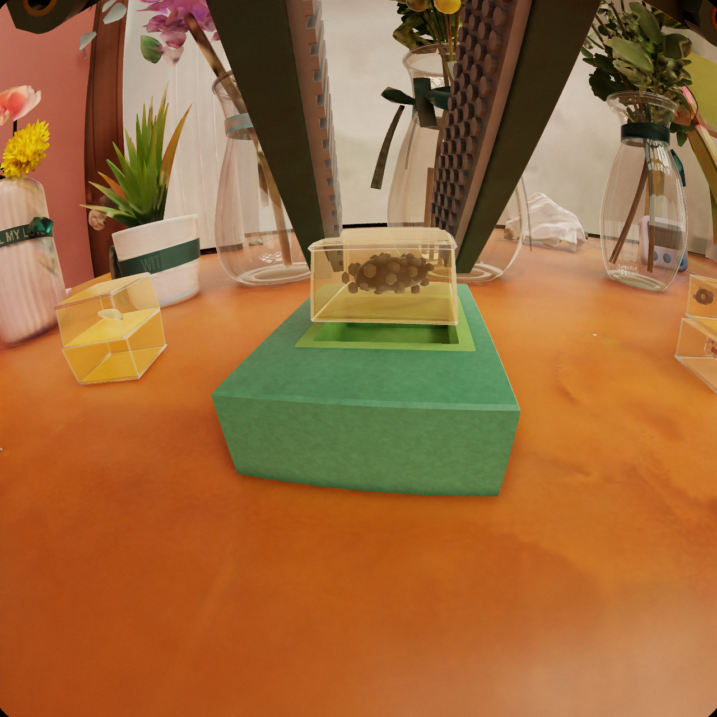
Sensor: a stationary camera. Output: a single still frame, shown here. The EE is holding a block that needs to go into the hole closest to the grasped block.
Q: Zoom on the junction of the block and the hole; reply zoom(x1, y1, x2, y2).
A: zoom(240, 150, 510, 420)
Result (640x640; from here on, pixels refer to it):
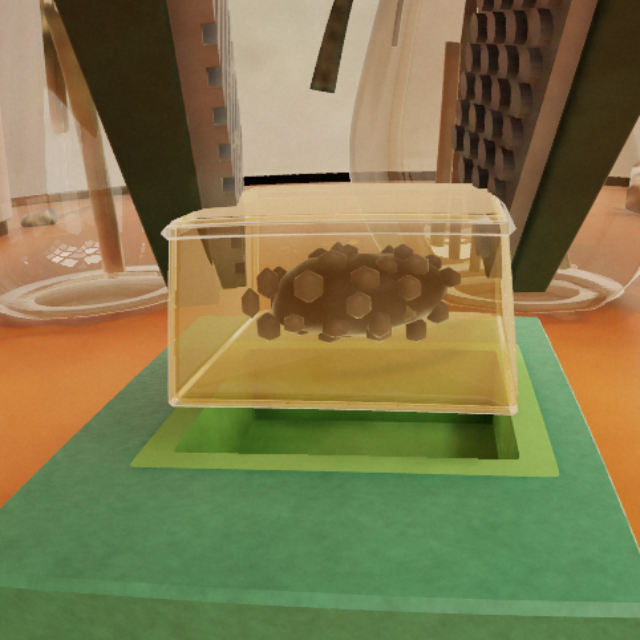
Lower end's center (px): (360, 355)
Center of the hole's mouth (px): (359, 392)
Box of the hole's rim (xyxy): [171, 348, 520, 459]
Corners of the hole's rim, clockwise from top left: (249, 348), (495, 350), (520, 459), (171, 452)
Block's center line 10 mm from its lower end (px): (357, 256)
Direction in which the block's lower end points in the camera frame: [0.06, 0.90, 0.44]
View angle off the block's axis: 73°
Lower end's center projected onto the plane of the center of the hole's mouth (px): (361, 397)
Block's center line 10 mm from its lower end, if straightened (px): (357, 255)
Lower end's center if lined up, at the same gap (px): (358, 351)
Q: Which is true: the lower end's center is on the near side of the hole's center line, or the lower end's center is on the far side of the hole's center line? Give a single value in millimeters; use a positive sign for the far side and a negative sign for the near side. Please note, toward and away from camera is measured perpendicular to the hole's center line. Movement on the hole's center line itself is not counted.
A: -1.5
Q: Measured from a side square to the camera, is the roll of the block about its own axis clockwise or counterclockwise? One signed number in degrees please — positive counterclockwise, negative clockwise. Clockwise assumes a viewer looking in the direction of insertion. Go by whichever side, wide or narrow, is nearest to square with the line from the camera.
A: -7
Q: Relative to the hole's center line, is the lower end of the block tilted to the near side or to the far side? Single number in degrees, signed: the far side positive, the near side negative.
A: 0
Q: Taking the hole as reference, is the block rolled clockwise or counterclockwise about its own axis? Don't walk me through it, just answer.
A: Clockwise
